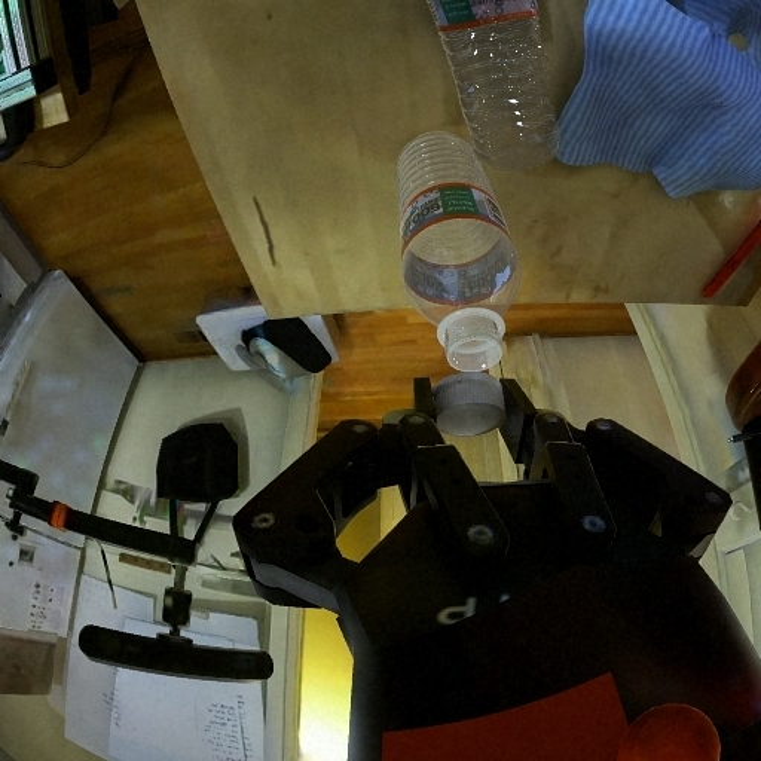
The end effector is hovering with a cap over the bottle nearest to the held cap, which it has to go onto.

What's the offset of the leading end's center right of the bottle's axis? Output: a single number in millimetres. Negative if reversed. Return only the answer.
-5.6
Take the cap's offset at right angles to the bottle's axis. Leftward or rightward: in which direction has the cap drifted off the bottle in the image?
Leftward
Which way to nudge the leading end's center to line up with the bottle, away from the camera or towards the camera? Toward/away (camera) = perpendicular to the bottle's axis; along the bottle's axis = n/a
Towards
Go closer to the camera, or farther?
Closer.
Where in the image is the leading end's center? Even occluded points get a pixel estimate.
x=466, y=391
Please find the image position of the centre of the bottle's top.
x=475, y=356
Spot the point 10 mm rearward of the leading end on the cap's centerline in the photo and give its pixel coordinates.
x=468, y=411
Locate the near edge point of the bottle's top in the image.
x=473, y=338
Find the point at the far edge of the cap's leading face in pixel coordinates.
x=469, y=408
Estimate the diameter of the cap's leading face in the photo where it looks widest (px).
71 px
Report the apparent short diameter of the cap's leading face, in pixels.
38 px
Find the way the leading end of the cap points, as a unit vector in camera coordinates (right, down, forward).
[0.02, -0.82, 0.56]
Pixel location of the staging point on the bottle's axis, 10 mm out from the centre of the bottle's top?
x=477, y=375
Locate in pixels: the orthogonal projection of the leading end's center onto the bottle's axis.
x=479, y=387
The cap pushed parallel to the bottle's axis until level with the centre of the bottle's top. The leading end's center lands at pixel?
x=463, y=360
